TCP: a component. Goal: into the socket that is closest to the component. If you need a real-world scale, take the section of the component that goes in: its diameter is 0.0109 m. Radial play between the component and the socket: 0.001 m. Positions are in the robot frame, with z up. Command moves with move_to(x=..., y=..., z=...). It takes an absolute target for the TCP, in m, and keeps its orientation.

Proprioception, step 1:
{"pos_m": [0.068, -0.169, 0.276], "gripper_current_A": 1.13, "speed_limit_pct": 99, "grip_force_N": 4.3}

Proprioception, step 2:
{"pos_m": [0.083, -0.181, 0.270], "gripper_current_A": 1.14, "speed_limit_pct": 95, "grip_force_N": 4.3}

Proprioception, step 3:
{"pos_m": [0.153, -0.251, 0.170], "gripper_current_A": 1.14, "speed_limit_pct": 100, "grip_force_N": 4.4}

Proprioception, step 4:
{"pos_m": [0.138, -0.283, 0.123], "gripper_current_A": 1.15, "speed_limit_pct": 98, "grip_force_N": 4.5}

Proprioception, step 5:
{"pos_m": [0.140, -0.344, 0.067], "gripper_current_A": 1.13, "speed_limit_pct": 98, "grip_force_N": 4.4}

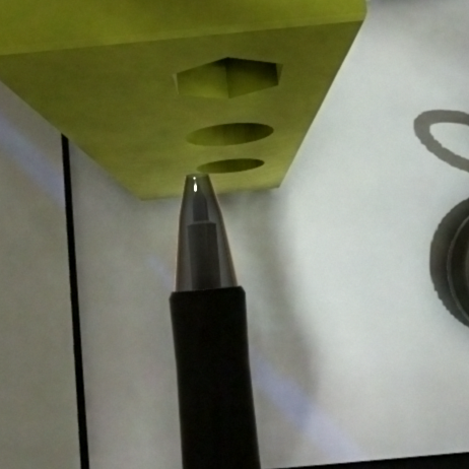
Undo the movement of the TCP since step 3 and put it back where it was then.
move_to(x=0.153, y=-0.251, z=0.170)
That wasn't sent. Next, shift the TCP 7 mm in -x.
move_to(x=0.133, y=-0.344, z=0.067)
